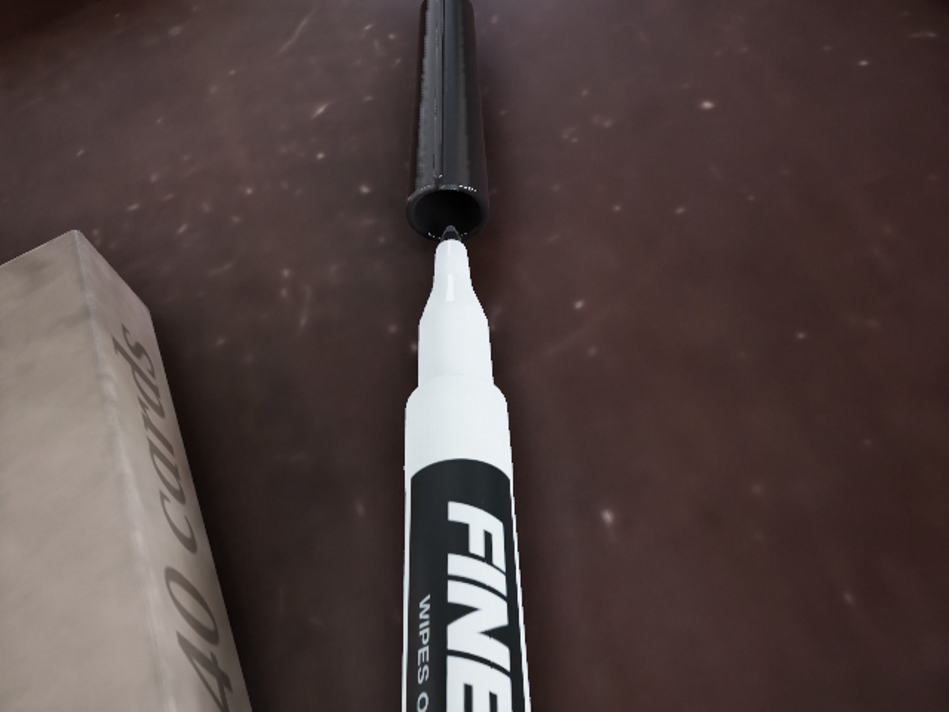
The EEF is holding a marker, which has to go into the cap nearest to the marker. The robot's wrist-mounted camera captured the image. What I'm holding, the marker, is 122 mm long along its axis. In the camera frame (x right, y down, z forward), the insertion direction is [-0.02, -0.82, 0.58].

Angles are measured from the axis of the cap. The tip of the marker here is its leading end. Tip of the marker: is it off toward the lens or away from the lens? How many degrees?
Away from the lens, 11°

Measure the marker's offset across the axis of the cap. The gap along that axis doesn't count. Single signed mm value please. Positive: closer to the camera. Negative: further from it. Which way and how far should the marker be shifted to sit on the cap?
2.2

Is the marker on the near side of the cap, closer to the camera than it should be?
No

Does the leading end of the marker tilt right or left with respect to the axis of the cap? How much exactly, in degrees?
Left, 1 degree
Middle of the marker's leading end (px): x=450, y=227
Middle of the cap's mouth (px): x=447, y=215
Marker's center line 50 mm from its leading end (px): x=461, y=538
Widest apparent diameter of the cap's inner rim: 67 px
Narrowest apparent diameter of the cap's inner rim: 47 px
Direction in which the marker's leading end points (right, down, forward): [-0.04, -0.70, 0.72]
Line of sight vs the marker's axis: 36 degrees

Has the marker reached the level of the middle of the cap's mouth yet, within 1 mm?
Yes
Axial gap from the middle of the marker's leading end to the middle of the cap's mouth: 0.1 mm
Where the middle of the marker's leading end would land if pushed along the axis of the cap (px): x=450, y=226
